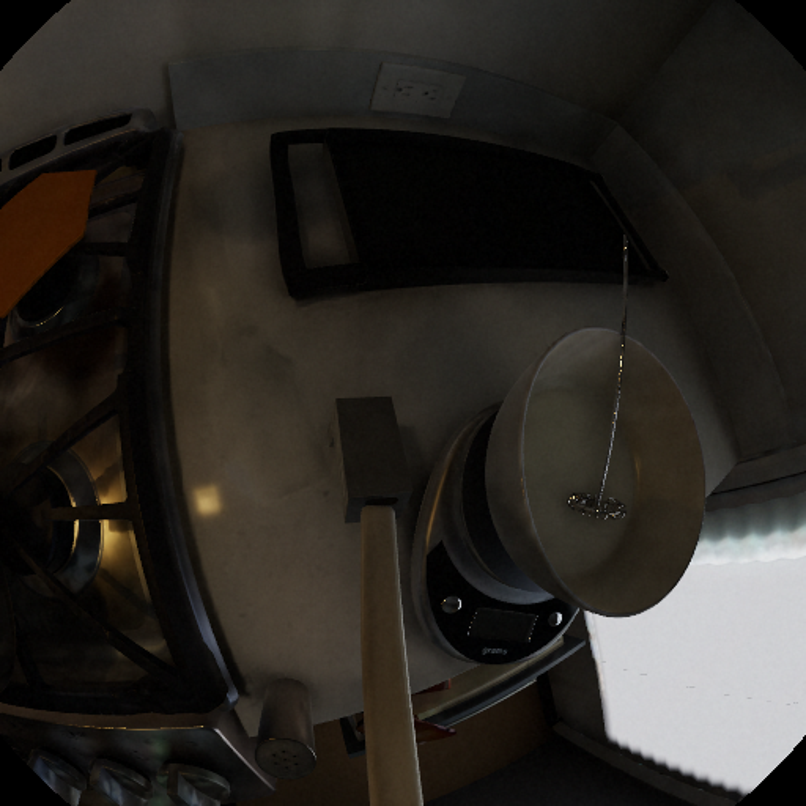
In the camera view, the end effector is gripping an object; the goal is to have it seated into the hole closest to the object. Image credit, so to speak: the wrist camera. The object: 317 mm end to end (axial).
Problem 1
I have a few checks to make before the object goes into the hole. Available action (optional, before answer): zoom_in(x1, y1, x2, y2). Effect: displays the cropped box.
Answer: zoom_in(280, 420, 460, 600)
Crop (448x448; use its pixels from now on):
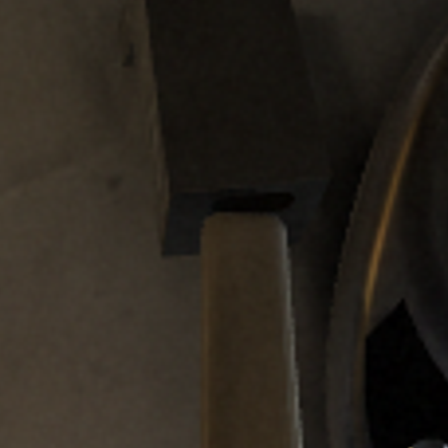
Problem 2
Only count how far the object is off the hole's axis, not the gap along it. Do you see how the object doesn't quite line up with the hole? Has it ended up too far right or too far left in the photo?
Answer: It's ended up too far left.
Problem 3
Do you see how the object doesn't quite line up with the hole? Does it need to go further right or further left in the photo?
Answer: It needs to go further right.
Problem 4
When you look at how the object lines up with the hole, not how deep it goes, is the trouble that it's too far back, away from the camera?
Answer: No
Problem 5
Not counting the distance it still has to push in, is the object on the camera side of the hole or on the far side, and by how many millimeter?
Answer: On the camera side, 5.8 mm.
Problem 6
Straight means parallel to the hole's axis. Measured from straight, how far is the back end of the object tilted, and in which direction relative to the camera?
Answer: 18°, toward the camera
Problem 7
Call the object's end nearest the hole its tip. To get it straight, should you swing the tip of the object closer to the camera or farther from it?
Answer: closer
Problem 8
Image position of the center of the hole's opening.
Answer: (251, 205)
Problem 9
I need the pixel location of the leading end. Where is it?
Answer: (243, 219)
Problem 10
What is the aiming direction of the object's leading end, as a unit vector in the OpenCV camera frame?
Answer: [-0.07, -0.57, 0.82]
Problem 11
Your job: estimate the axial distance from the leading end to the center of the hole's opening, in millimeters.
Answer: 4.8 mm
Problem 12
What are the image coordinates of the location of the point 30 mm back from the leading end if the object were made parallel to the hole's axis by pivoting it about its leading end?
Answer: (274, 381)
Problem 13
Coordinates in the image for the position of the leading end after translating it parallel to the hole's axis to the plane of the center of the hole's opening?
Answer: (238, 195)
